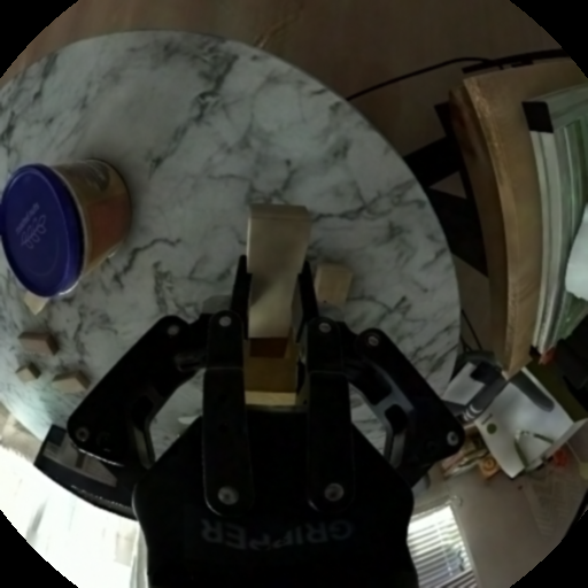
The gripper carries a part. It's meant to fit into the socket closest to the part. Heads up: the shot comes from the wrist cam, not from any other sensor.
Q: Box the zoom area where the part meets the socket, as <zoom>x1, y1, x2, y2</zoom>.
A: <zoom>140, 150, 380, 390</zoom>
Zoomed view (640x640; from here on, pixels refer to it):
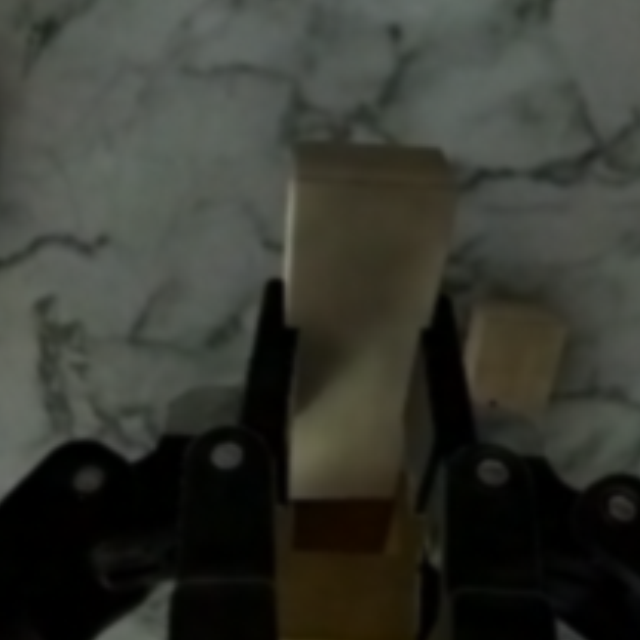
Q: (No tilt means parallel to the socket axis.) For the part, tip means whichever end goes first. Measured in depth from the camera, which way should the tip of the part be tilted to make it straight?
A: Away from the camera
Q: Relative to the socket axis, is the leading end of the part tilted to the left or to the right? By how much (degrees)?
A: right, 0.8°
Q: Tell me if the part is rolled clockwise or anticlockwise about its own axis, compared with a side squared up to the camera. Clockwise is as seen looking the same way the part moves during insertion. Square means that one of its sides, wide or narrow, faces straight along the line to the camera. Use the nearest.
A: anticlockwise
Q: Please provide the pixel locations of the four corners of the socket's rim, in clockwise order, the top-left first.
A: (293, 494), (397, 500), (400, 555), (290, 550)
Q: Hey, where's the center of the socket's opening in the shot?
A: (345, 524)
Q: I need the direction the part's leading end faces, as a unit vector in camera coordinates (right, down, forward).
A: [-0.15, 0.72, 0.68]
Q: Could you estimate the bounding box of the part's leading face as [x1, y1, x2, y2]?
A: [279, 447, 394, 501]
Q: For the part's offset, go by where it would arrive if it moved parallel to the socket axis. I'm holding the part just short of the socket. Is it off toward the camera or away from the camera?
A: It's off away from the camera.
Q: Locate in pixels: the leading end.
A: (335, 473)
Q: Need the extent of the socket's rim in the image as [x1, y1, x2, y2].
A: [290, 494, 400, 555]
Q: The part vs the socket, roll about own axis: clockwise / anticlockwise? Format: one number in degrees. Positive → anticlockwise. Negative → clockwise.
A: 5.8
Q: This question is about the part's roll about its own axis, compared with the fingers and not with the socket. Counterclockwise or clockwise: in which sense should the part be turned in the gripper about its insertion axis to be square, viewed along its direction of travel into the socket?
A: Clockwise
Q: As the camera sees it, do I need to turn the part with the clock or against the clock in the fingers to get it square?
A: with
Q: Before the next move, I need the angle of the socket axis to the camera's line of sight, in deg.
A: 32.0°
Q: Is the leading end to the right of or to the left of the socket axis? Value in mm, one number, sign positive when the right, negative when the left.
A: -4.0
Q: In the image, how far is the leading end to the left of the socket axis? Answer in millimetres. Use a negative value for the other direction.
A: 4.0
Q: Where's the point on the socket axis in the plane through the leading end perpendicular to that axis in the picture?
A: (351, 489)
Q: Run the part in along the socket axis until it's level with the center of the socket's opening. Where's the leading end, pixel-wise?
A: (330, 509)
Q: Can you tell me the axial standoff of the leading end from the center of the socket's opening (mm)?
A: 14.8 mm
